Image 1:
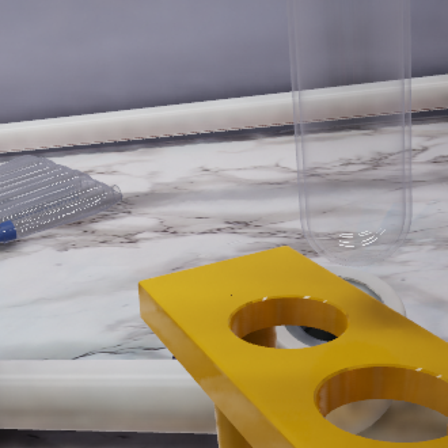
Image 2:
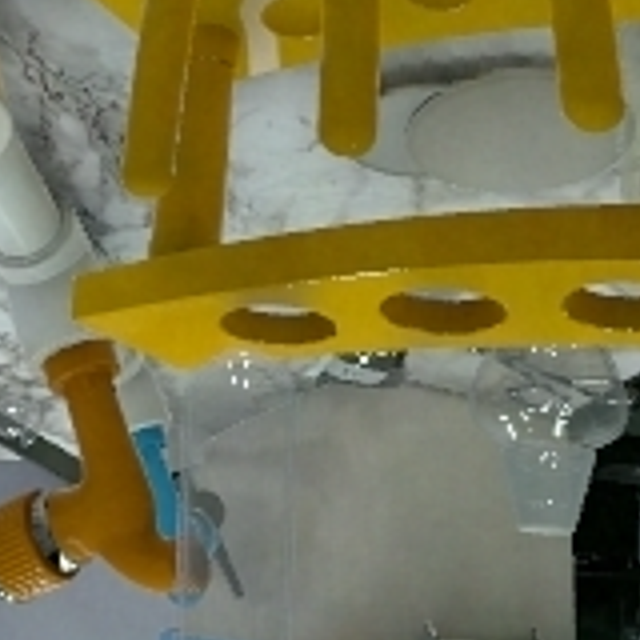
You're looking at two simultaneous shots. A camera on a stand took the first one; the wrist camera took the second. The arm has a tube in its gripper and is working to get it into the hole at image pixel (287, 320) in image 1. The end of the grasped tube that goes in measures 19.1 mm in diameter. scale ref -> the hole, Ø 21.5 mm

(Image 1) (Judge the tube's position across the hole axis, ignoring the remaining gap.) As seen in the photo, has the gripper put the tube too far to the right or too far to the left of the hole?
It has put it too far to the right.

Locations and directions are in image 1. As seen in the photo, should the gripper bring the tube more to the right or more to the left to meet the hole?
It should bring it more to the left.

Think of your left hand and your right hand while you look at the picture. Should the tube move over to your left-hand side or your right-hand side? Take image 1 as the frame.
It should move over to the left-hand side.

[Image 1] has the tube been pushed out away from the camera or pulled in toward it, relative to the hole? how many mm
pushed out away from the camera, 6.1 mm

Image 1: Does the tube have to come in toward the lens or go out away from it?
in
